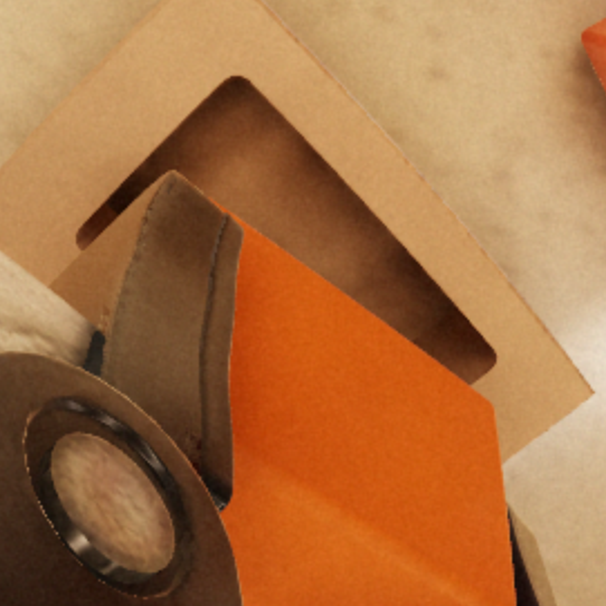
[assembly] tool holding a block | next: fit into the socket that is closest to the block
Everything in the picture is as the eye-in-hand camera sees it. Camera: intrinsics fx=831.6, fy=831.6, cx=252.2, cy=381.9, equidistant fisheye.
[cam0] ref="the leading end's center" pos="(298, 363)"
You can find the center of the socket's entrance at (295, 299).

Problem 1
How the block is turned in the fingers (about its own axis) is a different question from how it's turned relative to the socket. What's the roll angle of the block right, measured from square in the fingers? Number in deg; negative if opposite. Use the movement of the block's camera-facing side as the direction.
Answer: -10.9
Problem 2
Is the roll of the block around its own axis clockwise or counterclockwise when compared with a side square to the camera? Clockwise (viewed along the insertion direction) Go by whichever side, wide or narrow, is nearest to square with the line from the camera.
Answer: clockwise
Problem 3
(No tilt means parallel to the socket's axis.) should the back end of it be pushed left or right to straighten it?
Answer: right
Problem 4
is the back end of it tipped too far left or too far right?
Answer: left
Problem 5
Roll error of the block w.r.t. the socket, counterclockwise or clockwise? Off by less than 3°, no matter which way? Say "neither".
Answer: counterclockwise
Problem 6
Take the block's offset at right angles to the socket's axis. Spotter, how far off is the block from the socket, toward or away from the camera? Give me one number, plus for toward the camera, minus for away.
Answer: -5.2 mm
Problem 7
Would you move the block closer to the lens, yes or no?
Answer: Yes
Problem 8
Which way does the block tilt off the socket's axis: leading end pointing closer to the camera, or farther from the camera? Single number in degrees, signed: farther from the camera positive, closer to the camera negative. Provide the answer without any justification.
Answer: -6.3
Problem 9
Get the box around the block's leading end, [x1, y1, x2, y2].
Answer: [92, 183, 498, 504]
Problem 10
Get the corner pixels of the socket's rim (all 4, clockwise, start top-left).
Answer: (65, 236), (237, 68), (502, 359), (339, 485)
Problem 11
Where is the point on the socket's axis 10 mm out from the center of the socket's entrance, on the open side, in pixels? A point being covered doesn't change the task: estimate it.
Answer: (302, 342)
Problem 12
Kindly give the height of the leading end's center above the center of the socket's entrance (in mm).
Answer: 4.0
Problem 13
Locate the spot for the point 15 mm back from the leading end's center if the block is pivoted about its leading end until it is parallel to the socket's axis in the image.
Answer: (310, 445)
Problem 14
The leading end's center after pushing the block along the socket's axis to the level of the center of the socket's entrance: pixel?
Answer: (295, 345)
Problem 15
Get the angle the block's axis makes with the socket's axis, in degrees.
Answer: 10.8
